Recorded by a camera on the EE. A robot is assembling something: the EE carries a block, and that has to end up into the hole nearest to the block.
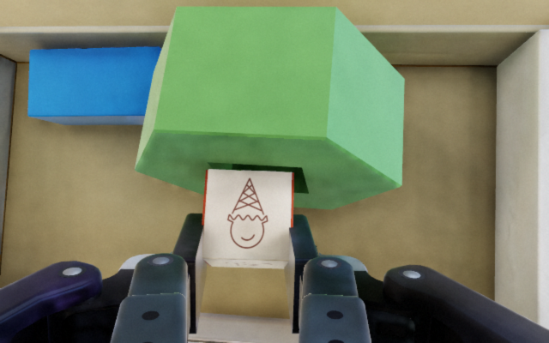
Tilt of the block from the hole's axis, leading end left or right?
left
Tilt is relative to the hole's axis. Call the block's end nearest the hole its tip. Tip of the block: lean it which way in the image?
Right
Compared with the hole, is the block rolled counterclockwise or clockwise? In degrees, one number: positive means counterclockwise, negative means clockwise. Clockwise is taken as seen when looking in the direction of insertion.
-9
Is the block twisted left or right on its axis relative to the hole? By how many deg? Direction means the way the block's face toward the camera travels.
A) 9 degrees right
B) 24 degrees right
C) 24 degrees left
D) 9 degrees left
A
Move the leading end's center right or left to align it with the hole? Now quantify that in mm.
3.4 mm right
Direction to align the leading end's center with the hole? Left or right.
right
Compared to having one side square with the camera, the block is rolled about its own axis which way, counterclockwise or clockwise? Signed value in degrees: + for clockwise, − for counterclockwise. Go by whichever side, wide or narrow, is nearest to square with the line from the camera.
-2
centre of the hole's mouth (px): x=261, y=179
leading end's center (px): x=251, y=181
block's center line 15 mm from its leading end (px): x=249, y=225
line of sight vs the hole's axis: 74 degrees
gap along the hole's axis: 1.4 mm
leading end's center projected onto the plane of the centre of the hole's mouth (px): x=251, y=178
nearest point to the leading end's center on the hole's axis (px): x=261, y=182
